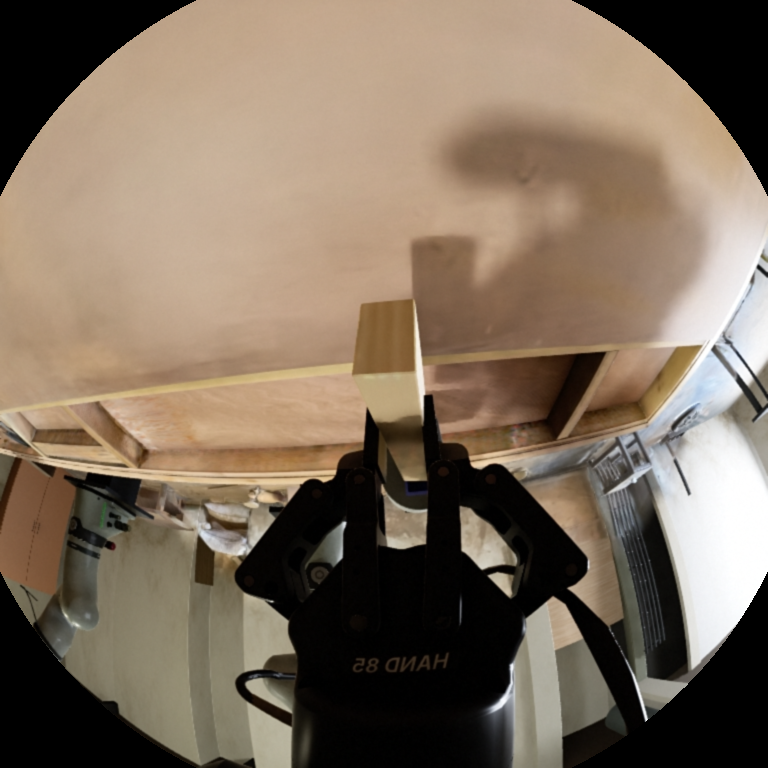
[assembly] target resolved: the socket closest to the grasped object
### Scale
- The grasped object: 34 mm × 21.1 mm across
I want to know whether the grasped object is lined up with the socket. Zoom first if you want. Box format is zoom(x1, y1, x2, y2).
zoom(360, 400, 480, 520)
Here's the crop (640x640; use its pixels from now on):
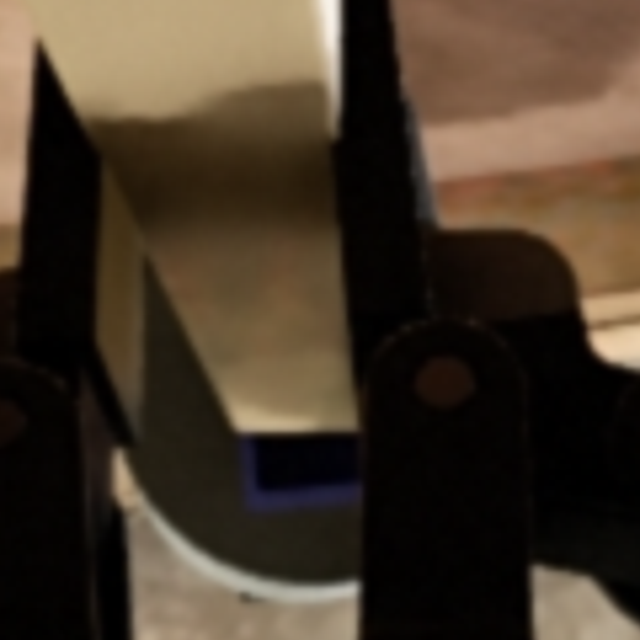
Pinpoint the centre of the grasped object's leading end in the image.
[304, 327]
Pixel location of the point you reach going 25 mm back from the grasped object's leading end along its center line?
[293, 281]
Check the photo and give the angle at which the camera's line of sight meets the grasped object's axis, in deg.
15.9°
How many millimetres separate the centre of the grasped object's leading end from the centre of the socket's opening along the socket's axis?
Can't tell exactly when looking along the axis: probably 3 to 30 mm. A look from the side would settle it.
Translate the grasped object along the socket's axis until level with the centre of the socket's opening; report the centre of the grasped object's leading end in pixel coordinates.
[299, 347]
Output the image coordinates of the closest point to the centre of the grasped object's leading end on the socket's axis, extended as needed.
[322, 362]
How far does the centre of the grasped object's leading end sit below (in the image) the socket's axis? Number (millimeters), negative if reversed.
-5.8
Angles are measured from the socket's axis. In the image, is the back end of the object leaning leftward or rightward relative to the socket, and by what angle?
Leftward, 6.3°
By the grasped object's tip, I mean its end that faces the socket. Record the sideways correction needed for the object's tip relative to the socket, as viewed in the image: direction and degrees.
Left, 6.3°
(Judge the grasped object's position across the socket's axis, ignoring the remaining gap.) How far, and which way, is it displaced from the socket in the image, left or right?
2.7 mm left
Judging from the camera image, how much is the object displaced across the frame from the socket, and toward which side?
2.7 mm toward the left
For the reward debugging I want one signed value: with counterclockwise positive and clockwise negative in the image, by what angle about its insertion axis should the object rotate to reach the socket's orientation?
5.4°
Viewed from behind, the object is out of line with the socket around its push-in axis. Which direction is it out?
Clockwise
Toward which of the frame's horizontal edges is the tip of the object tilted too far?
Toward the bottom edge
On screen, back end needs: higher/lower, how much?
Lower, 2.9°
